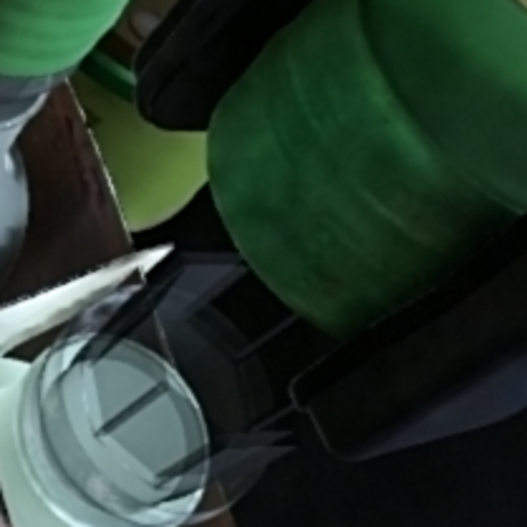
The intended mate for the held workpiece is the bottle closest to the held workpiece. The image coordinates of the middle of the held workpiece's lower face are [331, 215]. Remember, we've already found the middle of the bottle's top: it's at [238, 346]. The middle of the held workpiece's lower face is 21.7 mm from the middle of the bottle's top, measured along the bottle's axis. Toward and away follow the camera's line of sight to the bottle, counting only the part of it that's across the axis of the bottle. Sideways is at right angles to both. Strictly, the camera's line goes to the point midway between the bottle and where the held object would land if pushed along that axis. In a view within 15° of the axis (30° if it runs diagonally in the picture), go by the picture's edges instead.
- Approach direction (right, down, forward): [-0.37, 0.42, 0.83]
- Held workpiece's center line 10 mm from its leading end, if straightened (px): [412, 151]
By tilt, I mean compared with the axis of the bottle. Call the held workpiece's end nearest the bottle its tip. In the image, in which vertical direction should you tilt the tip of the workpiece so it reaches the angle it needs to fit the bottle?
Up
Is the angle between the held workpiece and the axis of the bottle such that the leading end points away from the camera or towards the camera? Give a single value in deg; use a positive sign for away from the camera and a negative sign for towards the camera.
-9
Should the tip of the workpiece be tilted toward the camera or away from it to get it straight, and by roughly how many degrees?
Away from the camera, 9°
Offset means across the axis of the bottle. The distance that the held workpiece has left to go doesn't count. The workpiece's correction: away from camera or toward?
Away from the camera.
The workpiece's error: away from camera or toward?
Toward the camera.
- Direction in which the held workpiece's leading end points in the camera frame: [-0.45, 0.51, 0.73]
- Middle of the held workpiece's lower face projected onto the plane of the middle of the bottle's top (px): [197, 321]
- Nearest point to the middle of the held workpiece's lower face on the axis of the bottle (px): [380, 245]
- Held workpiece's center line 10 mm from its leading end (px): [419, 140]
